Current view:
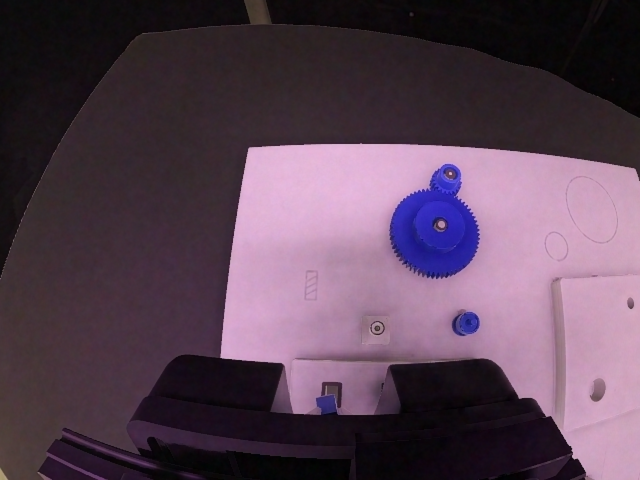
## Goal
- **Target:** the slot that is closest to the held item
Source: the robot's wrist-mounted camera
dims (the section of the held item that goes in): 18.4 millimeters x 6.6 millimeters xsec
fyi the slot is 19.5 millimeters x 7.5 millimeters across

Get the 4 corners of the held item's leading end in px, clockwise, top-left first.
(319, 396), (331, 393), (338, 425), (326, 427)
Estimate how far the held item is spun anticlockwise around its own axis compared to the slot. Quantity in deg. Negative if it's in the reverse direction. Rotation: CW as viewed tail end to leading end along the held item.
14
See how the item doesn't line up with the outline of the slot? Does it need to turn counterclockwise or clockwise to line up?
clockwise
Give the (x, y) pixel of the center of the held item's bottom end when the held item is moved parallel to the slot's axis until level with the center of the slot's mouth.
(331, 405)
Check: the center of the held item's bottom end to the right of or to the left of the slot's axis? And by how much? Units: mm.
Right, 0.2 mm
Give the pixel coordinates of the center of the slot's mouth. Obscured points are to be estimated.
(331, 401)
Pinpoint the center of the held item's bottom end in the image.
(329, 410)
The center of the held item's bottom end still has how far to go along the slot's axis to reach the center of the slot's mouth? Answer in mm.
Unclear when looking along the axis: roughly 6 to 27 mm. A side view would settle it.
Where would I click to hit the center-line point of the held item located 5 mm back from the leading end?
(329, 412)
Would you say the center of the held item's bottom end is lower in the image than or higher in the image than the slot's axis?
Lower
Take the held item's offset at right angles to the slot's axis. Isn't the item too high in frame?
No
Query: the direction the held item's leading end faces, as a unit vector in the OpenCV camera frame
[0.02, 0.30, 0.95]
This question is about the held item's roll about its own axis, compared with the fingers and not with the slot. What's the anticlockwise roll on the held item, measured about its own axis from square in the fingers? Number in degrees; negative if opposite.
13
